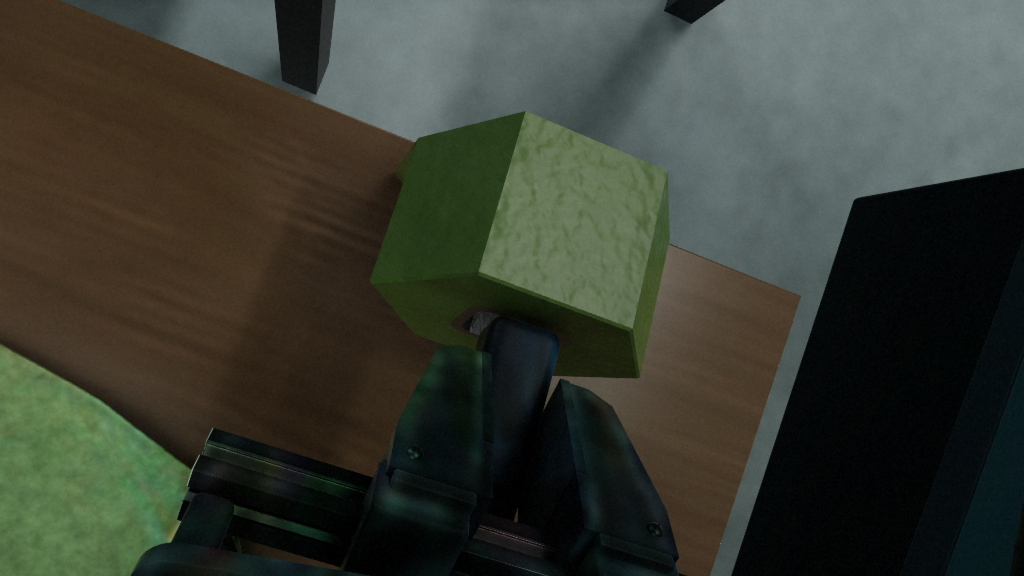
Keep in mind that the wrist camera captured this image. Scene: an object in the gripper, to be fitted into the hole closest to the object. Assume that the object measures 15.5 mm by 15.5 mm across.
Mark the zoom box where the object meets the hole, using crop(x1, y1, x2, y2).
crop(430, 190, 680, 440)
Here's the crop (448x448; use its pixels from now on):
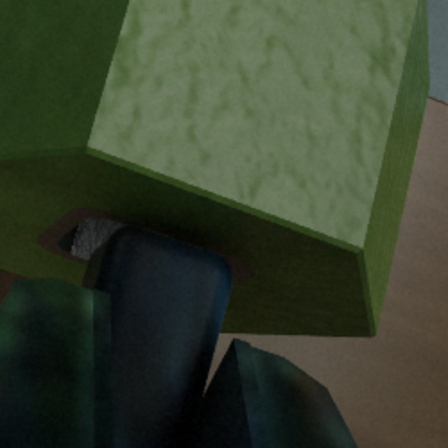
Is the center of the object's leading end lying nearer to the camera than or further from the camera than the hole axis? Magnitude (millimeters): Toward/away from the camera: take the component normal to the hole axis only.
12.7 mm nearer
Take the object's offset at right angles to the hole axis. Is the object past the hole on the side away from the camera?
No
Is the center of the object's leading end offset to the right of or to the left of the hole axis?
right
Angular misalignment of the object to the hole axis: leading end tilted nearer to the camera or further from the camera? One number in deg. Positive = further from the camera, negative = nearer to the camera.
0
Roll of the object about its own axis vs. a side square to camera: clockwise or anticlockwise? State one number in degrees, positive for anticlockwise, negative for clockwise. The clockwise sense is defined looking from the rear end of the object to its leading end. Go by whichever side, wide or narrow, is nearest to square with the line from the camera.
-11
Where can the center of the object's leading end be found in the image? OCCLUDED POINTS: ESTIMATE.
(165, 249)
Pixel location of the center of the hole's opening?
(142, 256)
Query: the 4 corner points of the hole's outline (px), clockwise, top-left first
(49, 246), (93, 212), (242, 266), (186, 295)
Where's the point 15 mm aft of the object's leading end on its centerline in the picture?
(131, 368)
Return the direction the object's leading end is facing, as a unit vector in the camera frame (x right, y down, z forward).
[0.26, -0.91, 0.33]
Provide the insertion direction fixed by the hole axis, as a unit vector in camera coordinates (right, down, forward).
[0.25, -0.91, 0.33]
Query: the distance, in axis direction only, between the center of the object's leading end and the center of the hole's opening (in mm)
2.2
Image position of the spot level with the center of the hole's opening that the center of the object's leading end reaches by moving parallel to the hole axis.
(169, 232)
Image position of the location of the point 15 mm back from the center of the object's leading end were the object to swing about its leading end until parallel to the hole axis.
(133, 369)
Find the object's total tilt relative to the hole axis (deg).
1
